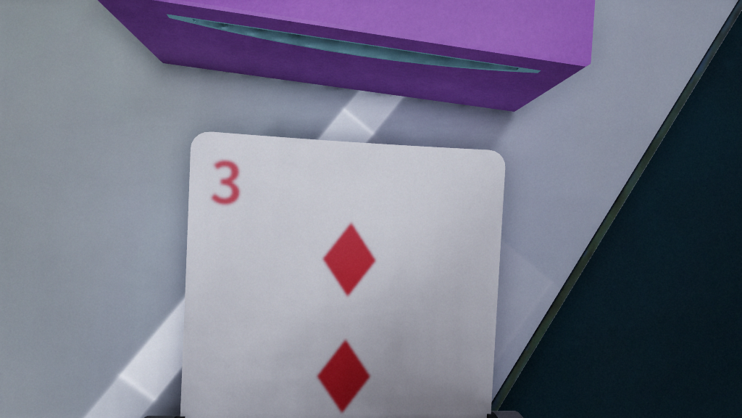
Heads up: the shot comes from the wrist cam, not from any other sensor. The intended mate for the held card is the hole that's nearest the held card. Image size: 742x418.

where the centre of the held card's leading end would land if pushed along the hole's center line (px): (364, 51)
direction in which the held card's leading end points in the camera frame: [0.05, -1.00, -0.02]
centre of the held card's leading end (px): (354, 141)
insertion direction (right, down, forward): [0.10, -0.99, 0.06]
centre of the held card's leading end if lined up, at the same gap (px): (352, 140)
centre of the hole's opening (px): (361, 50)
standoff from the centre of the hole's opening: 17.1 mm
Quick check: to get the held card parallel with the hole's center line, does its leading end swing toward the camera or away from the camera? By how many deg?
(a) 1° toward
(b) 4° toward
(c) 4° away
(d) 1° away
c
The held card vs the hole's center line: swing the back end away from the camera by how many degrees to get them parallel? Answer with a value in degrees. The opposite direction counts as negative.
-4
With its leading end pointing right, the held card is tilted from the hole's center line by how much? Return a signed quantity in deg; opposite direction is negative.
-3
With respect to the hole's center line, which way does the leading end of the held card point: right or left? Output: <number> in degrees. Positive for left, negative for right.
3
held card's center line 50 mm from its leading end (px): (341, 411)
